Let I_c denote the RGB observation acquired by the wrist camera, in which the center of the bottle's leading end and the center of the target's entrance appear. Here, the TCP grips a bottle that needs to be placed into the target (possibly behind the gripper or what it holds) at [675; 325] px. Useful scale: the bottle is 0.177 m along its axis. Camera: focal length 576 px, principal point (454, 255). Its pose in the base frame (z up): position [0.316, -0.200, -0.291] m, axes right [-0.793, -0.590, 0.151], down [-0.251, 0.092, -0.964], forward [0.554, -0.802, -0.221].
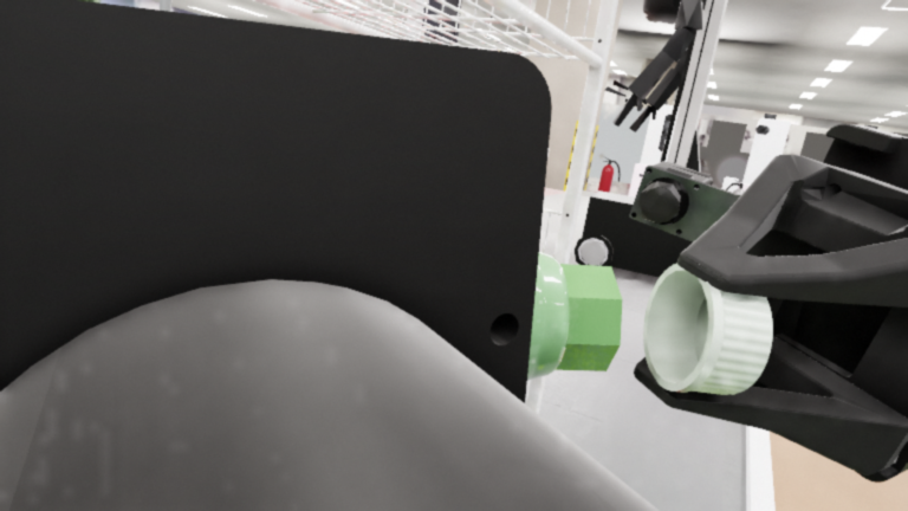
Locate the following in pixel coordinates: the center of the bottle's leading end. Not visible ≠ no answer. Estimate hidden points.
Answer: (600, 316)

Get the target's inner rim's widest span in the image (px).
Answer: 113

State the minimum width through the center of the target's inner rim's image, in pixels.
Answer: 61

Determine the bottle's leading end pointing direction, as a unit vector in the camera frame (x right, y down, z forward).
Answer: [0.99, 0.05, 0.12]

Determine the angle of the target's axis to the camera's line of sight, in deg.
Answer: 60

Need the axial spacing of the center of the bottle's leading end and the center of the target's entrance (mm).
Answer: 19.7

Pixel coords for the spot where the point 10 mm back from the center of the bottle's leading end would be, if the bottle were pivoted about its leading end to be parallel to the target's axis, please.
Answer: (562, 311)

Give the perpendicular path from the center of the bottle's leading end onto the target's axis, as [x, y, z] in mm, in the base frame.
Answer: [-0.3, 0.3, 0.1]

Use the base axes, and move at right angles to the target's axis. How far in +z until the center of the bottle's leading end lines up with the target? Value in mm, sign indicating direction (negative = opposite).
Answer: +0.1

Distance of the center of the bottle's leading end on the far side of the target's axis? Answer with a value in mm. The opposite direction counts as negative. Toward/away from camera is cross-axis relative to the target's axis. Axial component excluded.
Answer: +0.5

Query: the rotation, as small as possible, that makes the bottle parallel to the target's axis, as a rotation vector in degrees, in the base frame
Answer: [3, -4, 0]

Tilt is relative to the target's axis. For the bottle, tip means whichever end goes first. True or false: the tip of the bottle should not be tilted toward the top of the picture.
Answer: True

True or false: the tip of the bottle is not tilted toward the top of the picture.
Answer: False

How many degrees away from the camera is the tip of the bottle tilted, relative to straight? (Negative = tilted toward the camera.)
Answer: -2°

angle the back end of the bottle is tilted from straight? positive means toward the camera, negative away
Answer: -2°

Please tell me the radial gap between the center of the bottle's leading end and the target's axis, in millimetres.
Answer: 0.5
